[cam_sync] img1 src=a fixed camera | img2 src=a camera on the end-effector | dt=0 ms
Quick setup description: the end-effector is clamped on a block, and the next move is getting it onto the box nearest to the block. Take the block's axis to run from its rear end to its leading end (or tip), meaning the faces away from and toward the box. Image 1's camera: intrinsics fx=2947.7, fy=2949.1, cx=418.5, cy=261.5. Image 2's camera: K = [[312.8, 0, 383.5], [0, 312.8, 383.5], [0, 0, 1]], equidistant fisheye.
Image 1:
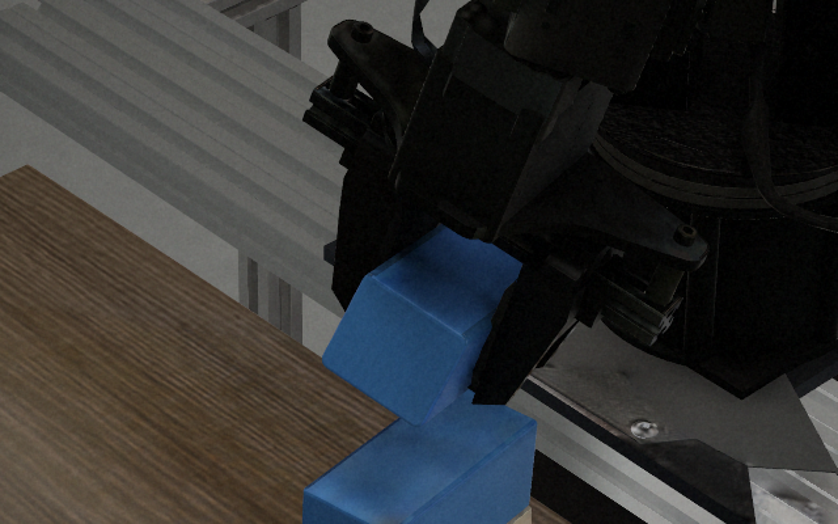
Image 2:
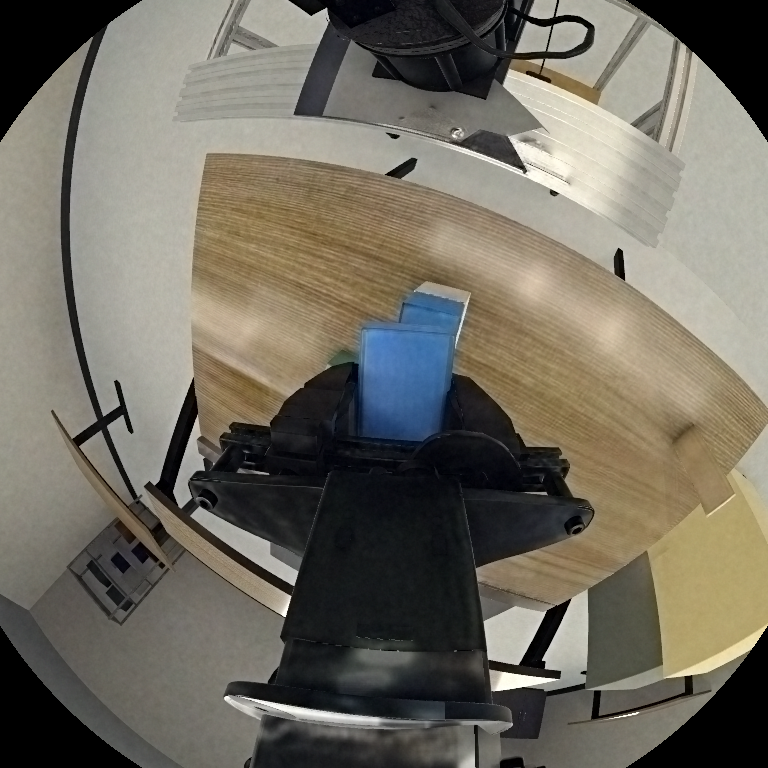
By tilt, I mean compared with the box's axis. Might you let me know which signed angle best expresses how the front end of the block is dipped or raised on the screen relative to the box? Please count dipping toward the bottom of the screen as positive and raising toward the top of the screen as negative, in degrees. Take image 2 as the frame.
+12°

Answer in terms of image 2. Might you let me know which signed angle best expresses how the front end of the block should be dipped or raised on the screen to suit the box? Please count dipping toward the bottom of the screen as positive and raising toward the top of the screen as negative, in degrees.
-12°

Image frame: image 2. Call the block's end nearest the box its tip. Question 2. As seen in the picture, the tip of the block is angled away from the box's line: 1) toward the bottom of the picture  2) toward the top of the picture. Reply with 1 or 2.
1

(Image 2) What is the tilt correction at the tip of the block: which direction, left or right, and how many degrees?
Right, 17°

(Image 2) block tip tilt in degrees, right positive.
-17

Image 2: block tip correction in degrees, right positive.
17

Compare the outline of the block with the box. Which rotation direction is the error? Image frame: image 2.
Counterclockwise

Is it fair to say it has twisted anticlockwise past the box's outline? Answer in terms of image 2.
Yes
